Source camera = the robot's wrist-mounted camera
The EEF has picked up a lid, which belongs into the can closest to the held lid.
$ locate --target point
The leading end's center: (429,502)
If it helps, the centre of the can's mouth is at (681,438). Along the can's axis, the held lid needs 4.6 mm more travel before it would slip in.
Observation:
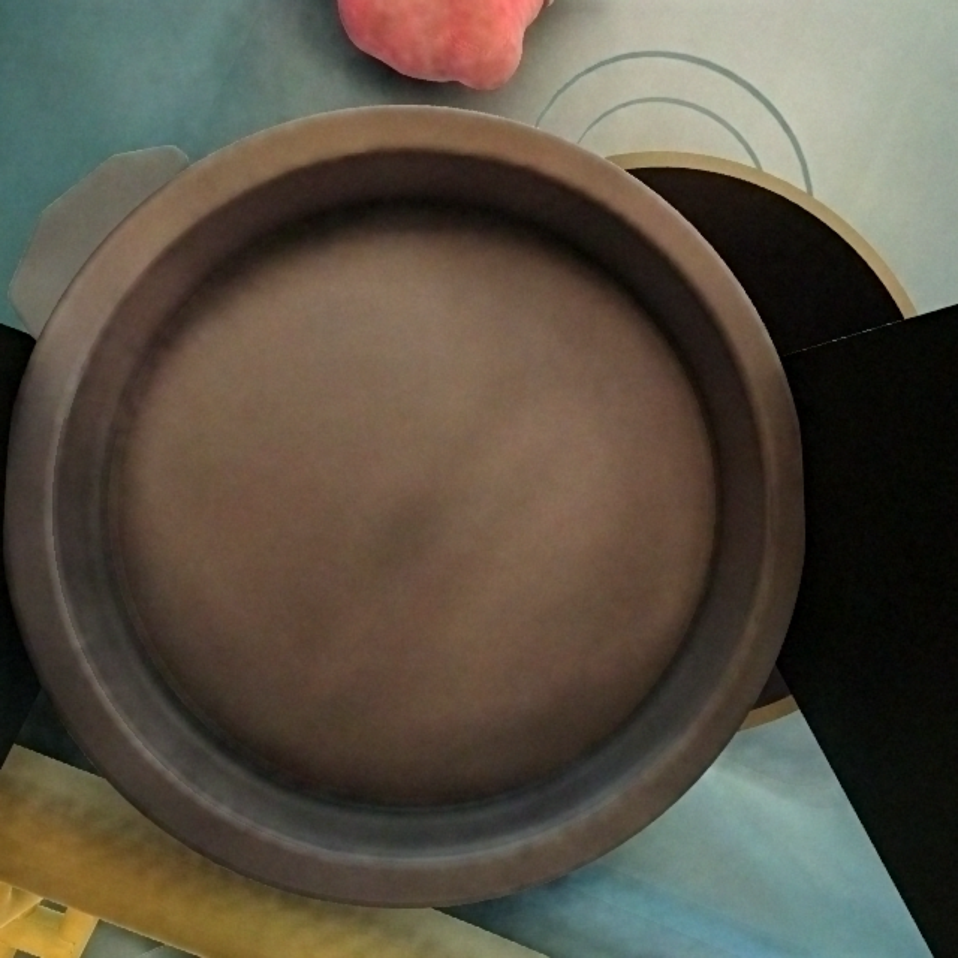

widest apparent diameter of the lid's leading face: 618 px
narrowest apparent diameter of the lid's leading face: 611 px
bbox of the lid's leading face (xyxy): [101, 198, 718, 811]
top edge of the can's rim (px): (678,166)
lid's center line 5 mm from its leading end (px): (433,503)
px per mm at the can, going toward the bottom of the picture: 9.4
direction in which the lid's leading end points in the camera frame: [-0.14, 0.01, 0.99]
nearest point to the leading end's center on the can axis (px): (701,433)
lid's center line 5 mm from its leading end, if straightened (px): (432,501)
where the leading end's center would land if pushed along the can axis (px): (427,503)
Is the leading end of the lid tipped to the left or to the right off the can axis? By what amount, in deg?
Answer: 1 degree left
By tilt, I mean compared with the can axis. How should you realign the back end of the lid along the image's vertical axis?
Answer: Tilt it up
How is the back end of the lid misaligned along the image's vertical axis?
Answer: Tilted down
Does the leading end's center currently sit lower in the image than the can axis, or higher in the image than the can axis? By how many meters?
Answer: 0.007 m lower
